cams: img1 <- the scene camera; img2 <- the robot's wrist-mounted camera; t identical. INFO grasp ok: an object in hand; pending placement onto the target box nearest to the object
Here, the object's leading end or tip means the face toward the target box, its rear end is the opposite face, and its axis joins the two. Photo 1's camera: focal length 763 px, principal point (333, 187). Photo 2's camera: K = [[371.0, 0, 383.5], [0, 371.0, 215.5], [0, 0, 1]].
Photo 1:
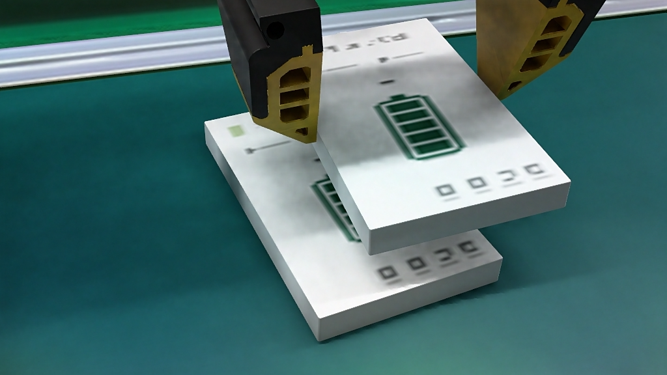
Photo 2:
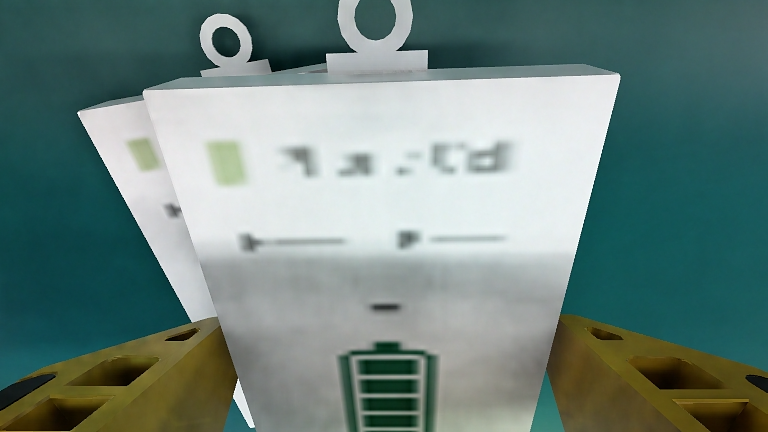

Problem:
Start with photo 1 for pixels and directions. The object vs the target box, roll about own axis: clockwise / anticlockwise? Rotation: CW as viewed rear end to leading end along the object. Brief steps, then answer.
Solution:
Across its leading end, its midline runs from (313, 148) to (485, 112)
Matched to the target box, that would run from (317, 155) to (479, 106)
So it's rolled about 7° clockwise
So: clockwise

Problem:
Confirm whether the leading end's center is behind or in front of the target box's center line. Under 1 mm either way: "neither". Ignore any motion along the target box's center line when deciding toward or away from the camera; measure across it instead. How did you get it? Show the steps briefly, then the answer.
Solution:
Photo 1: leading end at (401, 130), target box at (338, 182)
Photo 2: leading end at (388, 324), target box at (299, 293)
Let g be the gap along the axis, d the offset away from photo 1's camera, and s the offset to the right in photo 1
s ≈ 24.8 mm
In photo 1 it looks 23.7 mm out along the axis: 0.78 g + 0.62 d - 0.03 s = 23.7
In photo 2 it looks 3.2 mm out along the axis: 0.66 g - 0.75 d + 0.05 s = 3.2
Solving: g = 19.7 mm, d = 14.7 mm
So: behind

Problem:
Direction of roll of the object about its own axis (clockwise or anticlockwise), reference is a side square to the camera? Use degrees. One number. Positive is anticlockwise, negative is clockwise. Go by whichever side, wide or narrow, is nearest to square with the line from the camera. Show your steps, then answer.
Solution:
Across its leading end, its midline runs from (313, 148) to (485, 112)
Square to the camera, that would run from (310, 126) to (495, 133)
So it's rolled about 24° anticlockwise
So: 24

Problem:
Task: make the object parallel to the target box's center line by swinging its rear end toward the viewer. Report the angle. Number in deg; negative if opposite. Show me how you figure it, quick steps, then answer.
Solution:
Leading end at (401, 130)
10 mm back along its center line: (402, 110)
If it were straight, that would be at (404, 110)
The difference has a component of 0.4 px toward the viewer
At about 1.31 px/mm, that's 0.4 / 1.31 = 0.3 mm
Its rear end leans asin(0.3 / 10) = 2° that way, so its leading end points away from the viewer
So: -2
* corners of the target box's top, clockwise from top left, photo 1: (202, 121), (353, 88), (505, 258), (318, 319)
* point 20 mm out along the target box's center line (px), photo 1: (340, 144)
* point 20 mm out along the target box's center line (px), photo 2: (287, 340)
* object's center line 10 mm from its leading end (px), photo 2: (388, 353)
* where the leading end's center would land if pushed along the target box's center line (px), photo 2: (385, 279)
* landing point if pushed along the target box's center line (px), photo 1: (397, 166)

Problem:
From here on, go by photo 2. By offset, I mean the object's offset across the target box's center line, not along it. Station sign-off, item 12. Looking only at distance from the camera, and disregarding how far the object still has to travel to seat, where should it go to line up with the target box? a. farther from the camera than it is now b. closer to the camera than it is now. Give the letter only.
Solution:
a

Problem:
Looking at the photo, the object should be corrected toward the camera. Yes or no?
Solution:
No
